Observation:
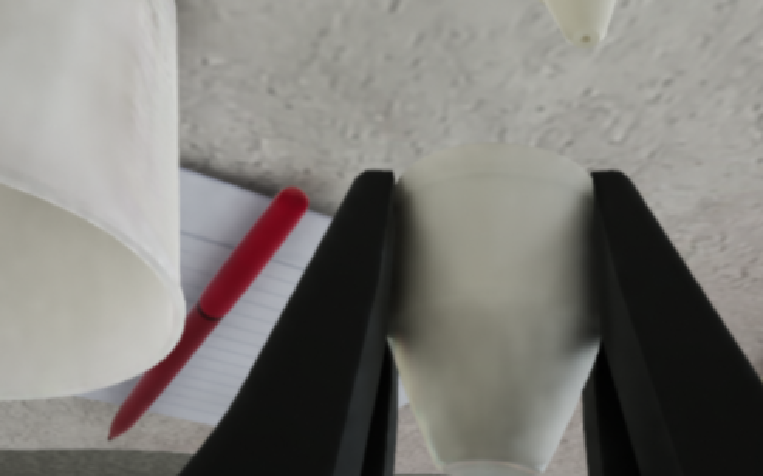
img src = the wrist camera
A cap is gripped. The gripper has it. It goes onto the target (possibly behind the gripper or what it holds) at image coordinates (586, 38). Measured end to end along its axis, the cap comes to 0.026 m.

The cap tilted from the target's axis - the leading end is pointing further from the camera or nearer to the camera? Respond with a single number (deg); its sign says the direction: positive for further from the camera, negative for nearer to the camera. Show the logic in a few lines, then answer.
Leading end at [496, 197]
20 mm back along its center line: [491, 402]
If it were straight, that would be at [510, 397]
The difference has a component of 5.4 px further from the camera
At about 4.78 px/mm, that's 5.4 / 4.78 = 1.1 mm
Its back end leans asin(1.1 / 20) = 3° that way, so its leading end points nearer to the camera
Answer: -3
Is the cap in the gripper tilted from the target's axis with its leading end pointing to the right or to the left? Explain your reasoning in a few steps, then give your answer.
Leading end at [496, 197]
20 mm back along its center line: [491, 402]
If it were straight, that would be at [510, 397]
The difference has a component of 20.3 px to the left
At about 12.0 px/mm, that's 20.3 / 12.0 = 1.7 mm
Its back end leans asin(1.7 / 20) = 5° that way, so its leading end points to the right
Answer: Right
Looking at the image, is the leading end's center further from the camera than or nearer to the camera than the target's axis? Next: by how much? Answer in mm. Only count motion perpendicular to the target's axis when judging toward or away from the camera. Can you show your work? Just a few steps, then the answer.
Leading end at [496, 197], target at [586, 38]
Gap along the axis ≈ 15.6 mm
Pushed straight on, it lands at [487, 73]
Its miss has a component of 22.9 px further from the camera
Scale that way ≈ 6.63 px/mm
Offset = 22.9 / 6.63 = 3.5 mm
Answer: 3.5 mm further
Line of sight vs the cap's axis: 60°
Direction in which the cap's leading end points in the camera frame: [0.05, -0.85, 0.52]
